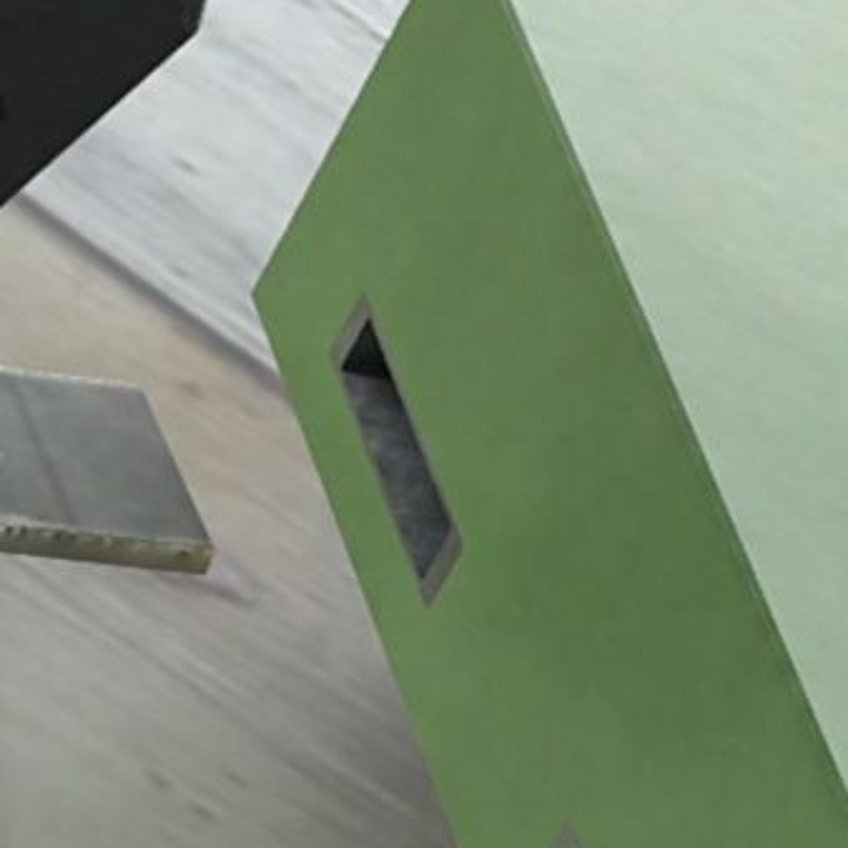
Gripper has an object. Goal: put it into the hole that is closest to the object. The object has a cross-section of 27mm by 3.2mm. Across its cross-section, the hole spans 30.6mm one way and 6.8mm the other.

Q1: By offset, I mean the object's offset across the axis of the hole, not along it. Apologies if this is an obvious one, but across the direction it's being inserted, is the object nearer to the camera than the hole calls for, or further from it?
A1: further
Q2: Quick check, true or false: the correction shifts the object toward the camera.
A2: True
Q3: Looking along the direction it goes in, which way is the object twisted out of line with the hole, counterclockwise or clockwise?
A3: It's twisted 5.7° counterclockwise out of line.
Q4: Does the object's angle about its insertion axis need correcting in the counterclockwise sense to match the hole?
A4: No.
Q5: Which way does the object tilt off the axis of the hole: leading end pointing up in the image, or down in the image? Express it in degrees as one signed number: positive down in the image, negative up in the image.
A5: -3.4
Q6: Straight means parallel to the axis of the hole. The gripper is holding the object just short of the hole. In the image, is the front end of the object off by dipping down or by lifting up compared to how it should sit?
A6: up
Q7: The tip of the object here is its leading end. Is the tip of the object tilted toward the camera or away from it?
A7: toward
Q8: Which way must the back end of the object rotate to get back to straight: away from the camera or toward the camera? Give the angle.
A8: Toward the camera, 2.8°
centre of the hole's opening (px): [394, 447]
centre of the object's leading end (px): [173, 479]
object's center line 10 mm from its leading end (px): [74, 467]
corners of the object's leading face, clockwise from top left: [141, 383], [217, 550], [207, 577], [131, 410]
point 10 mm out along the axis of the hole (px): [300, 429]
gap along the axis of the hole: 15.9 mm
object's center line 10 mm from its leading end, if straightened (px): [77, 461]
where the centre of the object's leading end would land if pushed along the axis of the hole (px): [323, 507]
